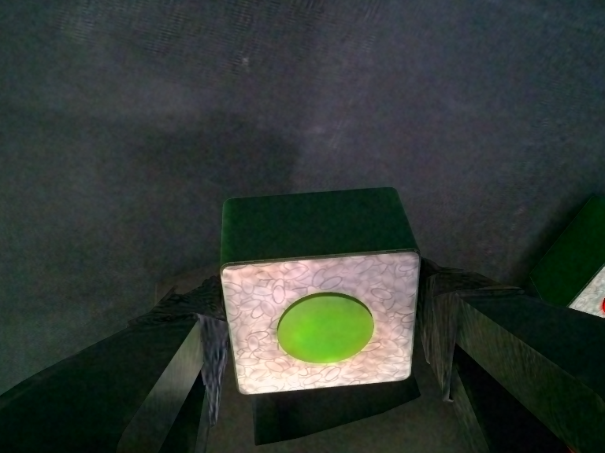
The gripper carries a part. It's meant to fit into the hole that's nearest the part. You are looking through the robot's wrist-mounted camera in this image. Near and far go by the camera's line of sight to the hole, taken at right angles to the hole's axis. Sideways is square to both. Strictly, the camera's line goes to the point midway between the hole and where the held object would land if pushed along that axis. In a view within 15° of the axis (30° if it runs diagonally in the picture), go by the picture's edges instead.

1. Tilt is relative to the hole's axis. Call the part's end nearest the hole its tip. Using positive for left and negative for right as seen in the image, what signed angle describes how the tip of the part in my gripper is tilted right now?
17°
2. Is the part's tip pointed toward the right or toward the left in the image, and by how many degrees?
Toward the left, 17°
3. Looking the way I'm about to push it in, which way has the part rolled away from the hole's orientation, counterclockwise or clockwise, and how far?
Clockwise, 2°.
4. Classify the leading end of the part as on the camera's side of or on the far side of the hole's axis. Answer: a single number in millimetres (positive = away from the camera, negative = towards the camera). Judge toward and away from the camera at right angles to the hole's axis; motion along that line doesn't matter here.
-2.1
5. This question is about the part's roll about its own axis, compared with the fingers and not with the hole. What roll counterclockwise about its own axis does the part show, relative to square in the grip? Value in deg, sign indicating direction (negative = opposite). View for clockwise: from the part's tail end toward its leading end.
1
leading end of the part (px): (319, 351)
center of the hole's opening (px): (328, 379)
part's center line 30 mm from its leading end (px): (316, 250)
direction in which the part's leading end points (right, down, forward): [0.04, 0.79, 0.61]
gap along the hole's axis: 13.8 mm
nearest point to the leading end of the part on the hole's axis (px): (311, 347)
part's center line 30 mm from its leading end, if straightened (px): (275, 266)
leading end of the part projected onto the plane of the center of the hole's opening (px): (336, 383)
